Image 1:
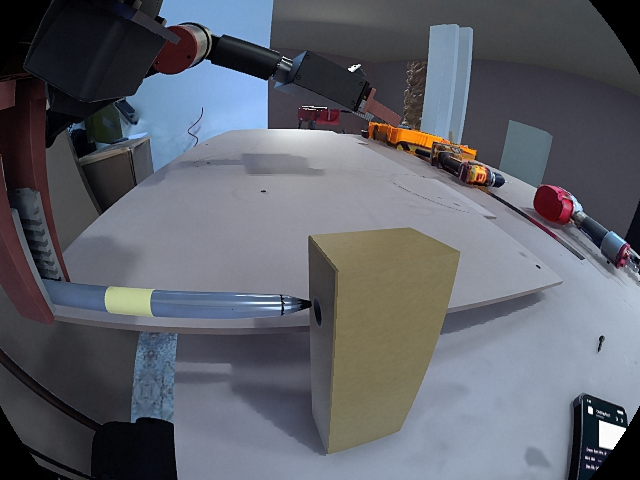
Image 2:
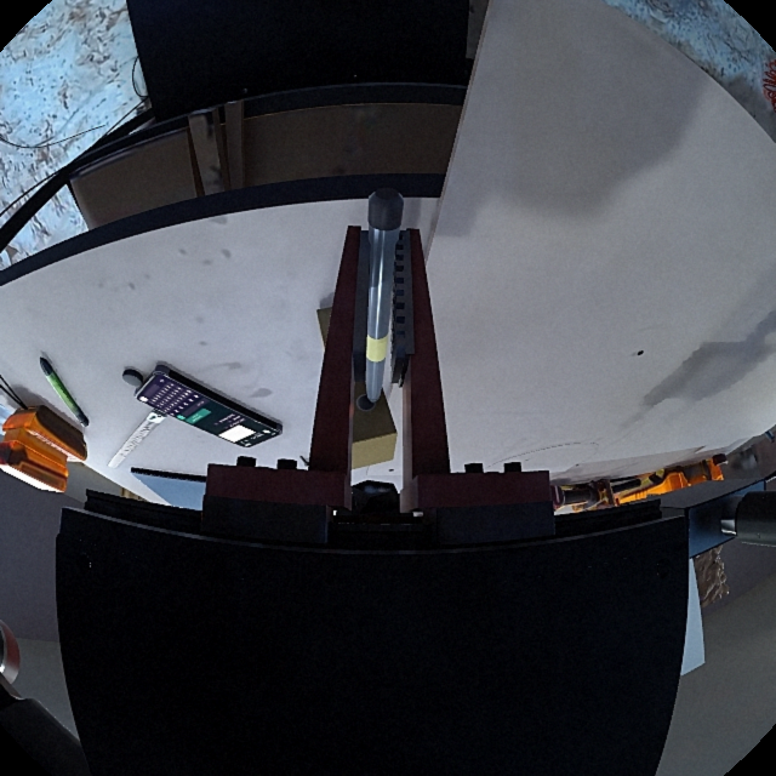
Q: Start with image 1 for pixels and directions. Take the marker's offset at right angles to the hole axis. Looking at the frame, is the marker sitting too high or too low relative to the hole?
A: Too high
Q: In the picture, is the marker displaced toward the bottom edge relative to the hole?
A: No
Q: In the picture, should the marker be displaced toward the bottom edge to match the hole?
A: Yes
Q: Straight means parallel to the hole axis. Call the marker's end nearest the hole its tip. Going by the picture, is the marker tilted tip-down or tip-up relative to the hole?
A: tip-down
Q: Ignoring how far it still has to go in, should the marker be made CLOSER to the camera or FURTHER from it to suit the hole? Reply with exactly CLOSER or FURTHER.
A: CLOSER
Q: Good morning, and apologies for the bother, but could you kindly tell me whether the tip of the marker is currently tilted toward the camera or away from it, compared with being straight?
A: Away
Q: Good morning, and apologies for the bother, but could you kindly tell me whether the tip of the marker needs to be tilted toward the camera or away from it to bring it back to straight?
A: Toward
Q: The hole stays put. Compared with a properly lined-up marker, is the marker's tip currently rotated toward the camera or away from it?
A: The tip is rotated 5° away from the camera.
